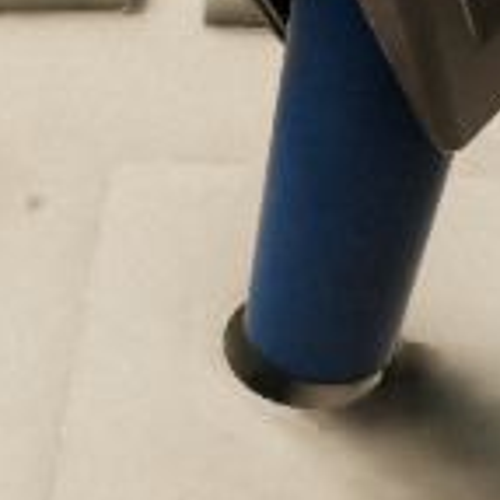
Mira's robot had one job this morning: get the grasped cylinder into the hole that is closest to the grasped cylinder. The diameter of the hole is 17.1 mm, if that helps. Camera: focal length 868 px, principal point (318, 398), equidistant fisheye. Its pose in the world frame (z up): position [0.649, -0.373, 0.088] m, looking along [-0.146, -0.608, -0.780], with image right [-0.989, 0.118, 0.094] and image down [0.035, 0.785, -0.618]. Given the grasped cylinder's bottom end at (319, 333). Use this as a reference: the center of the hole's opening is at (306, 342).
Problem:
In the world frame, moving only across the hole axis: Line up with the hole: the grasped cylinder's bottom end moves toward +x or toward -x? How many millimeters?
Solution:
+x, 1.0 mm
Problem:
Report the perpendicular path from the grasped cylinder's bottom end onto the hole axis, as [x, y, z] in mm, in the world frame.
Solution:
[1.0, -1.2, 0.0]
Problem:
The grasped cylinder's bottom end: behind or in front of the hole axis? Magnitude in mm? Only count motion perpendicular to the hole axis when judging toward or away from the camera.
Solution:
in front, 0.9 mm
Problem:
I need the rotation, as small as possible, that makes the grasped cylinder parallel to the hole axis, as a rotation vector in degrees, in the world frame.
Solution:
[-4, 4, 0]
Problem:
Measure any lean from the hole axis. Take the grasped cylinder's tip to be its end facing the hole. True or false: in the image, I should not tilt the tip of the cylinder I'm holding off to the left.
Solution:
True
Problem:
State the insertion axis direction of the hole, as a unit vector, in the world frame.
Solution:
[0.00, 0.00, -1.00]
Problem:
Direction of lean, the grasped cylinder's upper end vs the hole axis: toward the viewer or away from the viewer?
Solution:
away
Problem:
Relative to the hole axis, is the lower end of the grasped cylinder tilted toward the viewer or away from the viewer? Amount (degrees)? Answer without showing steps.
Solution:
toward, 5°
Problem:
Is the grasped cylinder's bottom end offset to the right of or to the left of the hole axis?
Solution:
right
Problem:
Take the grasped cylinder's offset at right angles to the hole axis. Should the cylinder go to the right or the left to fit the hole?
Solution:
It should go to the left.
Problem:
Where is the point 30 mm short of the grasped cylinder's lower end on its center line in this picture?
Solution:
(379, 66)
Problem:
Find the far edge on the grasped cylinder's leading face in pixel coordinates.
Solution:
(325, 285)
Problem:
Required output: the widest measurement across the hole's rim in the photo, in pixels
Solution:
164 px
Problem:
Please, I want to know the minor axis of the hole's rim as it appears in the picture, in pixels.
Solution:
121 px
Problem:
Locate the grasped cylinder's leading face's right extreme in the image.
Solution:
(394, 346)
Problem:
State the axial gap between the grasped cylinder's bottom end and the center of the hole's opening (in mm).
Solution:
2.7 mm
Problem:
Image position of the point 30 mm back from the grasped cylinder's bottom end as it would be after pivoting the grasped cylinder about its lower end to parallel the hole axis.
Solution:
(355, 76)
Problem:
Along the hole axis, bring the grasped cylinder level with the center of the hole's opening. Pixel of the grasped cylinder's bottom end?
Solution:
(317, 350)
